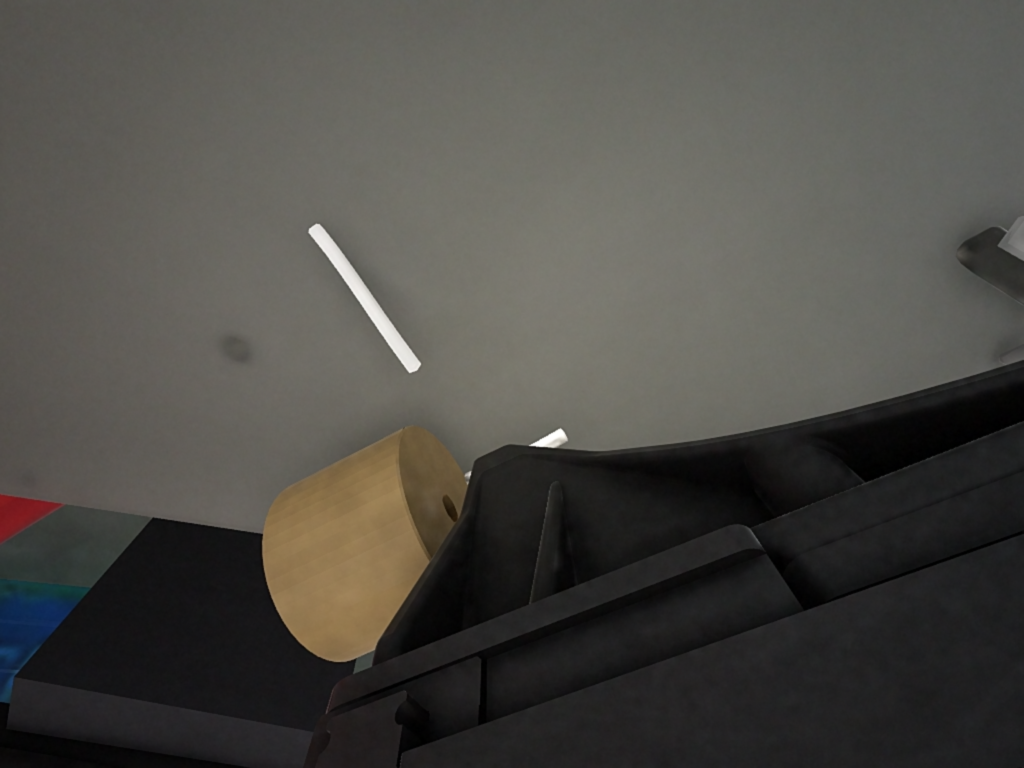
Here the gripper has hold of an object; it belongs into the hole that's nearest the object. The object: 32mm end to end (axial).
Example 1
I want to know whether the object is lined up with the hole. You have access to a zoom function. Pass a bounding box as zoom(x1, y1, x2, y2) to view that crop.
zoom(400, 460, 500, 560)
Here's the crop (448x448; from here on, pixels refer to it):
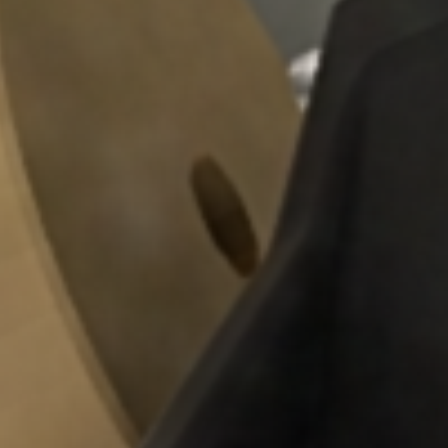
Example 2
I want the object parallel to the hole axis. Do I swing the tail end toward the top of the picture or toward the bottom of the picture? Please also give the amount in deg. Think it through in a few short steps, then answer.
Leading end at (302, 89)
10 mm back along its center line: (435, 27)
If it were straight, that would be at (438, 24)
The difference has a component of 2.4 px toward the bottom of the picture
At about 15.78 px/mm, that's 2.4 / 15.78 = 0.2 mm
Its tail end leans asin(0.2 / 10) = 1° that way, so its leading end points toward the top of the picture
So: 1° up
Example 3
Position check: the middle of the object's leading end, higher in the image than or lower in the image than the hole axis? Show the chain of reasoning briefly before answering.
Leading end at (302, 89), hole at (225, 214)
Gap along the axis ≈ 7.5 mm
Pushed straight in, it lands at (202, 137)
Its miss has a component of 79.7 px toward the top of the picture
Scale that way ≈ 15.67 px/mm
Offset = 79.7 / 15.67 = 5.1 mm
So: higher
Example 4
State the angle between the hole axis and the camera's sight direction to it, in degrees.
70
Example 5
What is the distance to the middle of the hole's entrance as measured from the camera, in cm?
14.2 cm
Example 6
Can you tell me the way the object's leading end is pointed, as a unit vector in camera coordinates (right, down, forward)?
[-0.87, 0.44, 0.23]
